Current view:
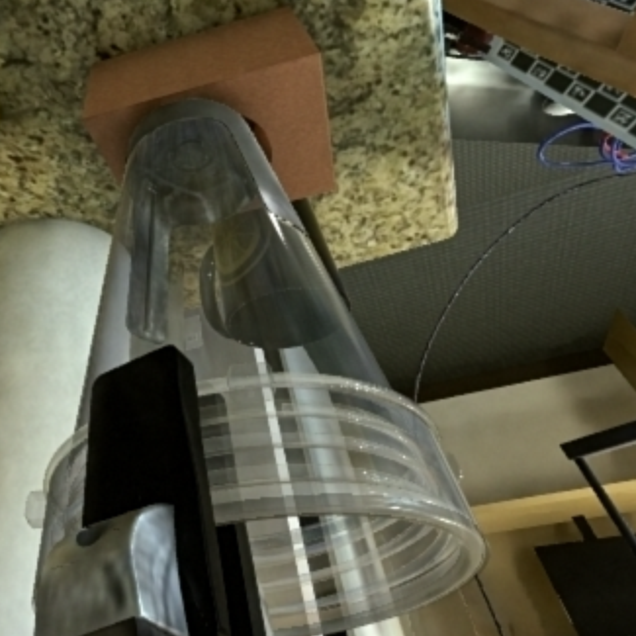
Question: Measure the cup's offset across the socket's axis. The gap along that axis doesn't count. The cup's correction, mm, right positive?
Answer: 6.9 mm

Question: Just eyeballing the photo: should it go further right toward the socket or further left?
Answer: It should go further right.

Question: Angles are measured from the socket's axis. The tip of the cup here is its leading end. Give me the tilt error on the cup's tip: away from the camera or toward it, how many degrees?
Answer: Away from the camera, 6°

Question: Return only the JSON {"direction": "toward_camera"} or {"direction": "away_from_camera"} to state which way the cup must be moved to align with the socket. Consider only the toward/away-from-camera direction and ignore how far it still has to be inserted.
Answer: {"direction": "away_from_camera"}

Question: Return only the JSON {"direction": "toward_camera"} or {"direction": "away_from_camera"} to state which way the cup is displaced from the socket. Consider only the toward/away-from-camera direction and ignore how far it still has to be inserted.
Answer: {"direction": "toward_camera"}

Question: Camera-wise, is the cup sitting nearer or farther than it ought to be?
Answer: nearer
